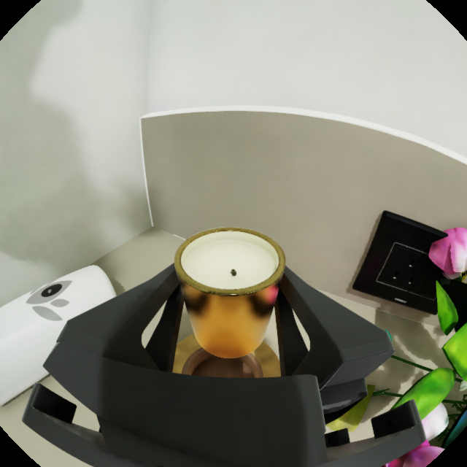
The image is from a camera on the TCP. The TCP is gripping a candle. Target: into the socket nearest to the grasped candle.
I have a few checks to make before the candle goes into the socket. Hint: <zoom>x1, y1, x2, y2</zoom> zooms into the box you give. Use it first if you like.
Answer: <zoom>130, 220, 360, 450</zoom>
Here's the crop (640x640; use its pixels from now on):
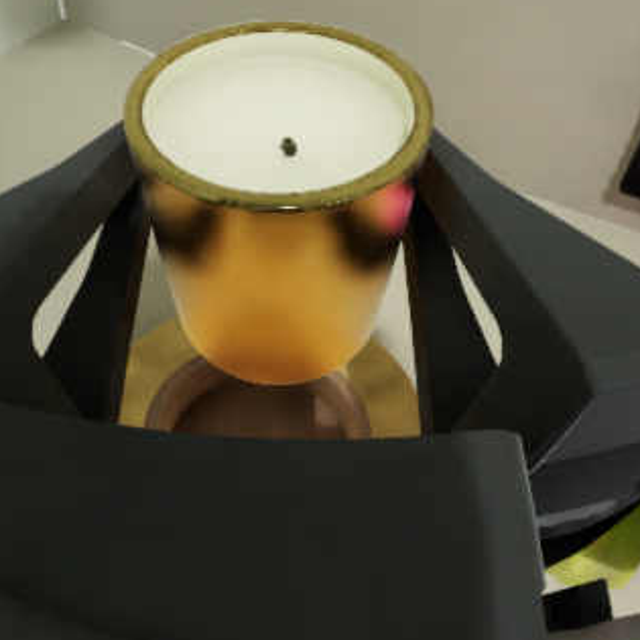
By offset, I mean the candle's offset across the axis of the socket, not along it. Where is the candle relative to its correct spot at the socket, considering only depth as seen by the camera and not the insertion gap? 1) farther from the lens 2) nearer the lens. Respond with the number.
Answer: 1
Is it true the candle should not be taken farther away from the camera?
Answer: Yes
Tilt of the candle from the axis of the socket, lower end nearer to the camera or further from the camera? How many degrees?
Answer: 1.0 degrees nearer
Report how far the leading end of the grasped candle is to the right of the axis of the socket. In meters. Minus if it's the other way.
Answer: 0.0054
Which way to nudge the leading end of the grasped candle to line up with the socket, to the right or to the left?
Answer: left
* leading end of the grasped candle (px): [278, 302]
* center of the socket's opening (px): [257, 435]
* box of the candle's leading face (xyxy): [181, 231, 375, 386]
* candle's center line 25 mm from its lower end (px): [278, 237]
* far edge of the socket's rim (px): [257, 352]
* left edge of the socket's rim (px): [156, 431]
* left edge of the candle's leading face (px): [181, 301]
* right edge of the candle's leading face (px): [374, 299]
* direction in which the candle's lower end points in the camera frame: [-0.01, 0.86, 0.51]
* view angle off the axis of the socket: 19.3 degrees
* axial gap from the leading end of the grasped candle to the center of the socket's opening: 0.0274 m
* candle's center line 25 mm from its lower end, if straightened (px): [280, 239]
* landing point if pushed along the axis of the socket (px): [277, 353]
